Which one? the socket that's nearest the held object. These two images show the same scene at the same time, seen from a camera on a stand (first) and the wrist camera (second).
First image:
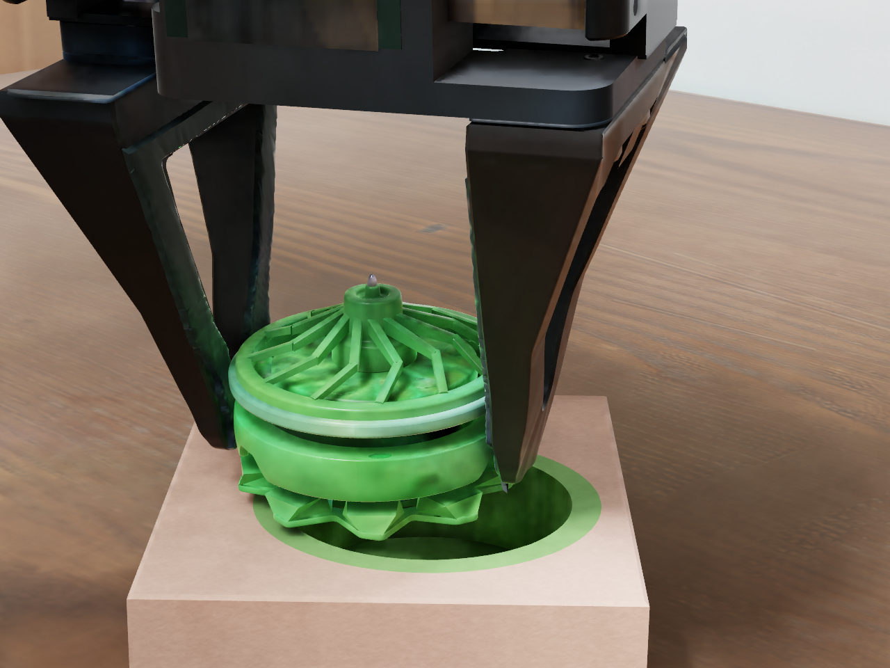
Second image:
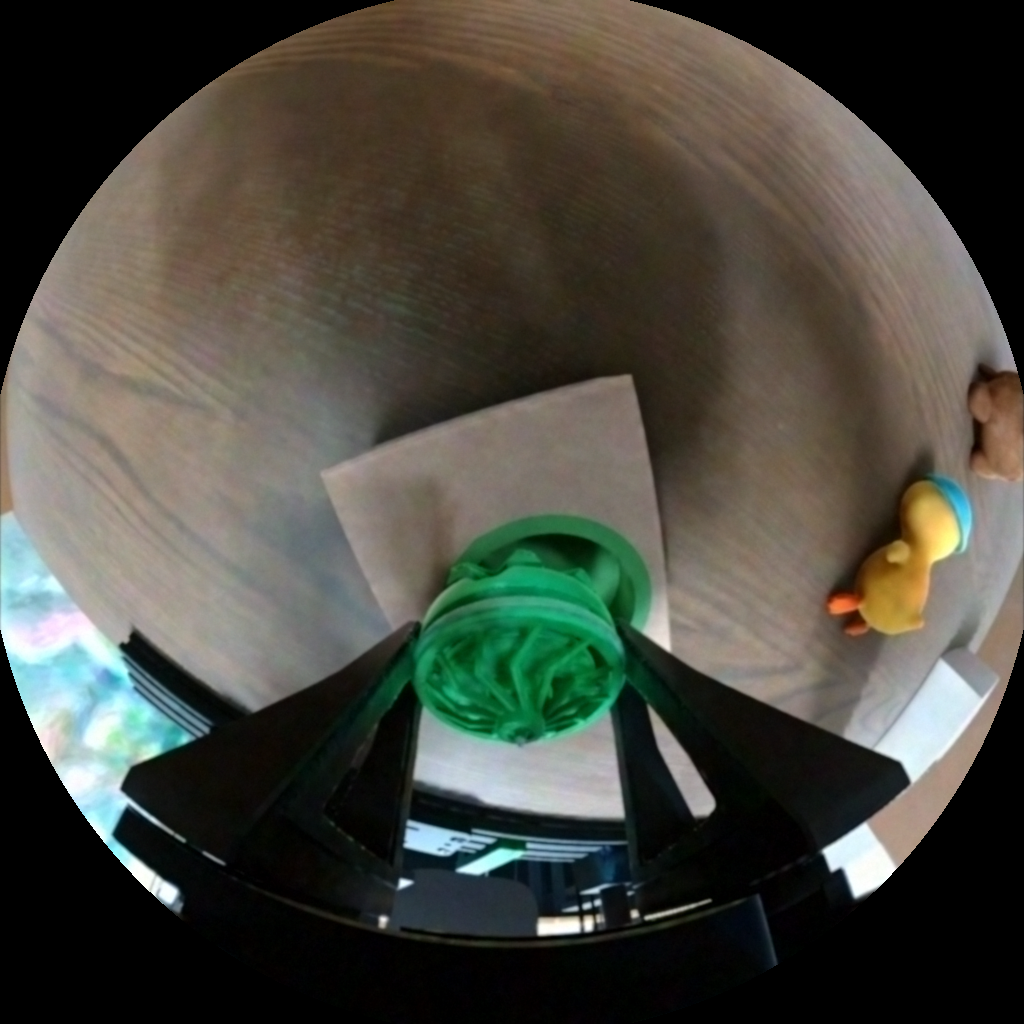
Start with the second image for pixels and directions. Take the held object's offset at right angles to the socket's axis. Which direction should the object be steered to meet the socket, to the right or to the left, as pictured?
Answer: It should be steered to the right.

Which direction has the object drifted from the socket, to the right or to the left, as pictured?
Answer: It has drifted to the left.

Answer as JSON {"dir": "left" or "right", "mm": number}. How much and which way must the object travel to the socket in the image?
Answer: {"dir": "right", "mm": 9.1}

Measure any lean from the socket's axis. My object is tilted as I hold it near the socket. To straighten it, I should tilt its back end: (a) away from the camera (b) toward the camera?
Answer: b
